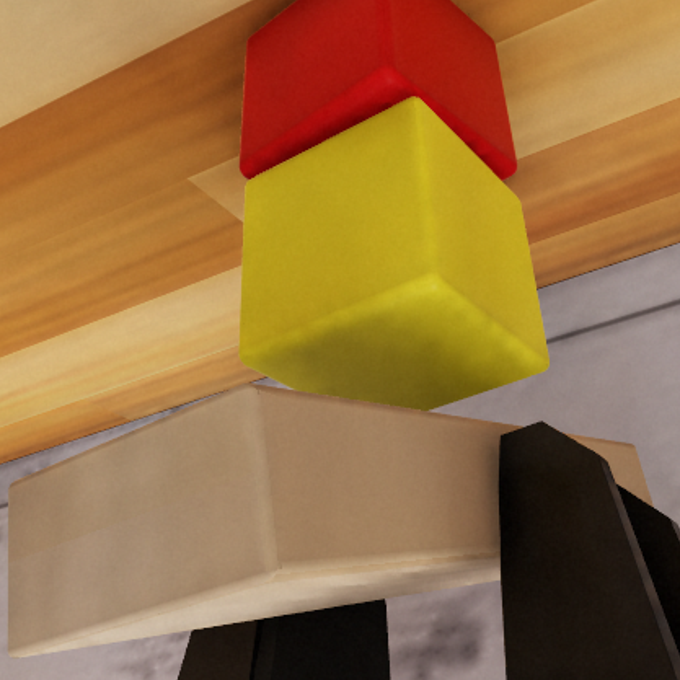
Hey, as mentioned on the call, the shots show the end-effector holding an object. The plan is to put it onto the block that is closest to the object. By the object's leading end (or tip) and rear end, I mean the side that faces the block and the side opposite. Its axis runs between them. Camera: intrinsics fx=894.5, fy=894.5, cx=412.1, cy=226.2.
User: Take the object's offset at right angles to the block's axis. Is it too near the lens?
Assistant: No

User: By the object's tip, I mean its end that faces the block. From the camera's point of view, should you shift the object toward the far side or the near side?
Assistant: The near side

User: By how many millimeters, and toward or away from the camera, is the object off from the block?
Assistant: 2.1 mm away from the camera.

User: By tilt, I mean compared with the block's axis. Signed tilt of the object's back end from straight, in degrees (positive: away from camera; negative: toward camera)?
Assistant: +10°

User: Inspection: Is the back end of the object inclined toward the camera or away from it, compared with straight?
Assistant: The back end is inclined 10° away from the camera.

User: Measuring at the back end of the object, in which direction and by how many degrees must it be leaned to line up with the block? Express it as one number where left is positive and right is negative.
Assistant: +8°
